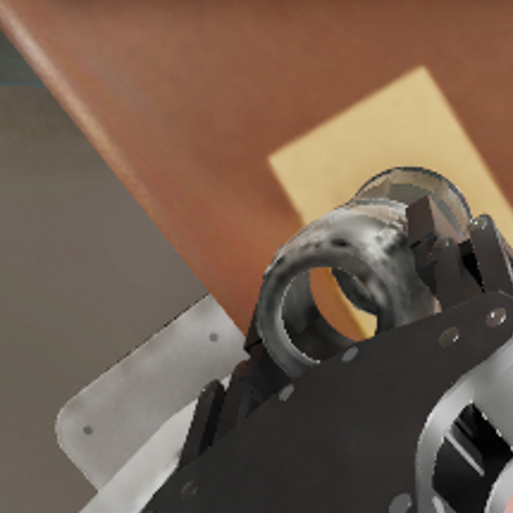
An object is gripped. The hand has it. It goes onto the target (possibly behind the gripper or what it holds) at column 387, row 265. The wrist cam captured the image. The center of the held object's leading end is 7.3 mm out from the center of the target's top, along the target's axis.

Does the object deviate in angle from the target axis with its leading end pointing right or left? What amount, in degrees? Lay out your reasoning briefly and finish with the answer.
Leading end at (375, 278)
30 mm back along its center line: (346, 301)
If it were straight, that would be at (351, 314)
The difference has a component of 5.7 px left
At about 3.93 px/mm, that's 5.7 / 3.93 = 1.5 mm
Its back end leans asin(1.5 / 30) = 3° that way, so its leading end points right
Answer: right, 3°
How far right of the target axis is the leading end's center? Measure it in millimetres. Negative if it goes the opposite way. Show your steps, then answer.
Leading end at (375, 278), target at (387, 265)
Gap along the axis ≈ 7.3 mm
Pushed straight on, it lands at (380, 270)
Its miss has a component of 7.4 px left
Scale that way ≈ 3.29 px/mm
Offset = 7.4 / 3.29 = 2.2 mm
Answer: -2.2
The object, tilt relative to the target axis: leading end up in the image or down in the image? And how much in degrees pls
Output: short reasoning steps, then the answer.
Leading end at (375, 278)
30 mm back along its center line: (346, 301)
If it were straight, that would be at (351, 314)
The difference has a component of 12.5 px up in the image
At about 3.81 px/mm, that's 12.5 / 3.81 = 3.3 mm
Its back end leans asin(3.3 / 30) = 6° that way, so its leading end points down in the image
Answer: down, 6°
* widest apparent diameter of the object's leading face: 161 px
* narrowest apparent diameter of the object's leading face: 153 px
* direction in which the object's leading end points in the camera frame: [0.16, -0.10, 0.98]
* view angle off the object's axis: 18°
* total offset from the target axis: 2.8 mm
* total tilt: 7°
